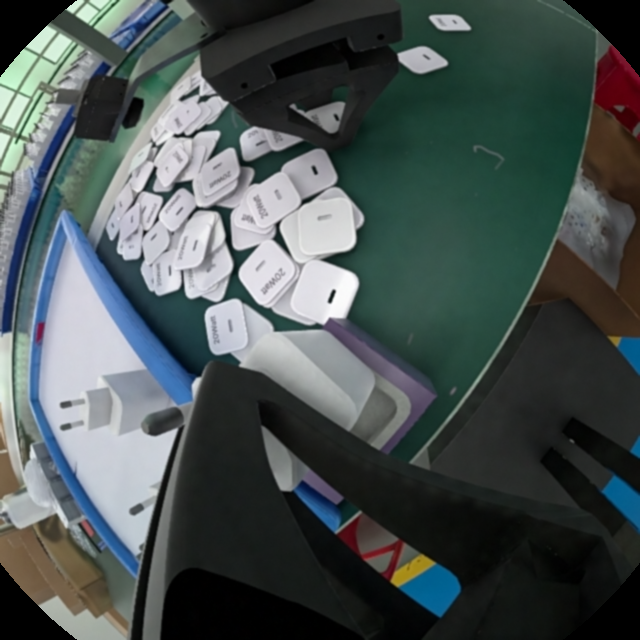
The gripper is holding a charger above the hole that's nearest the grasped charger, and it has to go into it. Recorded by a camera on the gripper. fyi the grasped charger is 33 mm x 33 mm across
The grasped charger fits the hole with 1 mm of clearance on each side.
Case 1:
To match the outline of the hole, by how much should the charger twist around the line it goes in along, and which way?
Anticlockwise, 6°.

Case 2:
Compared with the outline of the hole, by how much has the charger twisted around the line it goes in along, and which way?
Clockwise, 6°.

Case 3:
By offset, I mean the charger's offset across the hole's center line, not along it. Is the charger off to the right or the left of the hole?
It's off to the left.

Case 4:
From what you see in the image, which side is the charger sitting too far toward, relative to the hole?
The left

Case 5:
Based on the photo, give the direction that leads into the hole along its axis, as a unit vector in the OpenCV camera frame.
[0.30, 0.01, 0.96]

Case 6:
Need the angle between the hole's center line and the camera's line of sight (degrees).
22°

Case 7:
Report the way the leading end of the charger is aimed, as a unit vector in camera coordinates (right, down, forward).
[0.29, 0.02, 0.96]

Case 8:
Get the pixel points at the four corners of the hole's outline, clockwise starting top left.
(334, 354), (403, 405), (352, 465), (289, 416)

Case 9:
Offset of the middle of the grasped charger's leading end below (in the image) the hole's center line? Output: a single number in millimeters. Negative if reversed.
-13.8

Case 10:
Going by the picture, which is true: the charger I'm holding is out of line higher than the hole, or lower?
higher

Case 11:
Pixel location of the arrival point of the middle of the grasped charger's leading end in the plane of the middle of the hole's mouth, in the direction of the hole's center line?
(325, 379)

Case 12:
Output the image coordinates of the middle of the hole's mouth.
(343, 413)

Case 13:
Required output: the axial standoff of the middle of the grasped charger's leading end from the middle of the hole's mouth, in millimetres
2.0 mm

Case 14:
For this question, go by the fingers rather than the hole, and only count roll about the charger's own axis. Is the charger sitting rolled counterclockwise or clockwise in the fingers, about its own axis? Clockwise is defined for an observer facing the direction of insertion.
Clockwise

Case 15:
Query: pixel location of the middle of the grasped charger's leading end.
(324, 380)

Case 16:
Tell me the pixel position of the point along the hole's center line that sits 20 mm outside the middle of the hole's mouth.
(331, 430)
